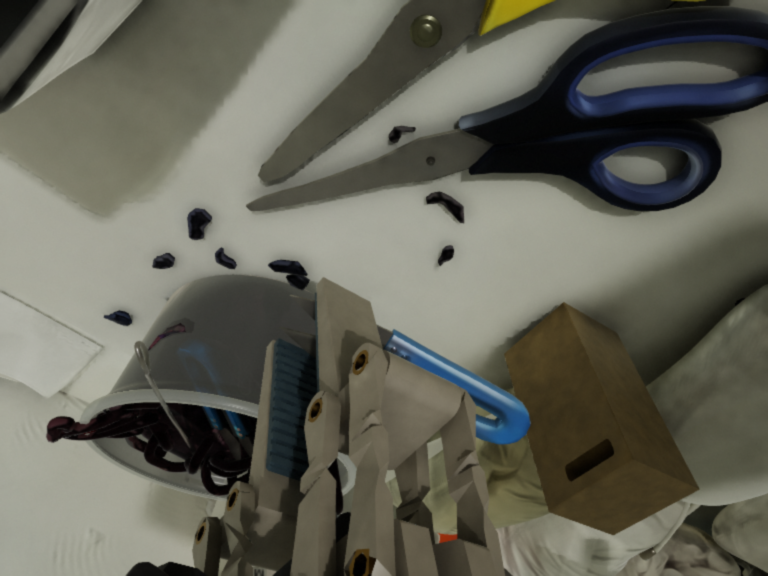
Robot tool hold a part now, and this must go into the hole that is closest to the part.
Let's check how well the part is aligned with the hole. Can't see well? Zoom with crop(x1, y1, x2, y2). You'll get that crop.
crop(460, 356, 680, 576)
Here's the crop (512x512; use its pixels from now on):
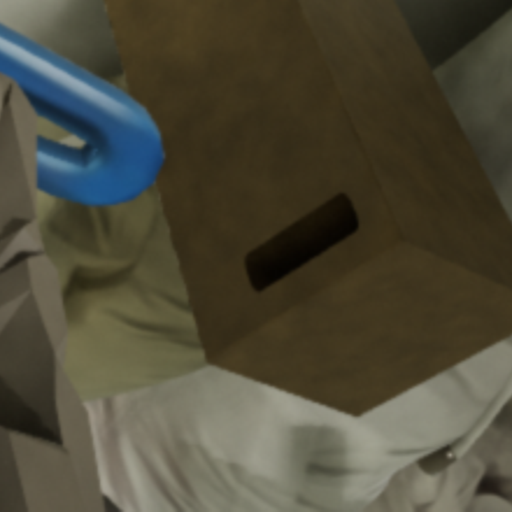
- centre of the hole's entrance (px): [299, 243]
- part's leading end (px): [150, 177]
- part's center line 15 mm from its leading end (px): [80, 140]
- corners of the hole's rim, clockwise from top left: [241, 257], [345, 189], [362, 227], [254, 295]
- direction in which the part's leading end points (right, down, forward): [0.85, 0.47, 0.21]
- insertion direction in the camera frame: [0.83, 0.42, 0.38]
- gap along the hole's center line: 34 mm
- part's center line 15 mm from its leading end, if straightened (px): [85, 149]
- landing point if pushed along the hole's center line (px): [287, 236]
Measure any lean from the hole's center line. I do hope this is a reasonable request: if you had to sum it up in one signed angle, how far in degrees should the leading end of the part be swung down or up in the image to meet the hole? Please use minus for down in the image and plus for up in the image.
+4°
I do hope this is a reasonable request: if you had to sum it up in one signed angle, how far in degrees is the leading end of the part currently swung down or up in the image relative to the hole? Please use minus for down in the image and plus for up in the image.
-4°
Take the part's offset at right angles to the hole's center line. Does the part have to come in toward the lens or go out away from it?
in
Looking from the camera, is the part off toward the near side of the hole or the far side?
Far side
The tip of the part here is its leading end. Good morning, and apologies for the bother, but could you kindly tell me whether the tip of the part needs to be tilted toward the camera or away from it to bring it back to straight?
Away
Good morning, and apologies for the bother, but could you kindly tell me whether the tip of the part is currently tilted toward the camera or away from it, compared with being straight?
Toward
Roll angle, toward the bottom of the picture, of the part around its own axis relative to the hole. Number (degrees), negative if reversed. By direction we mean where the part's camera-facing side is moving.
-11
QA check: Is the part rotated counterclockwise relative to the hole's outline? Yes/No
Yes
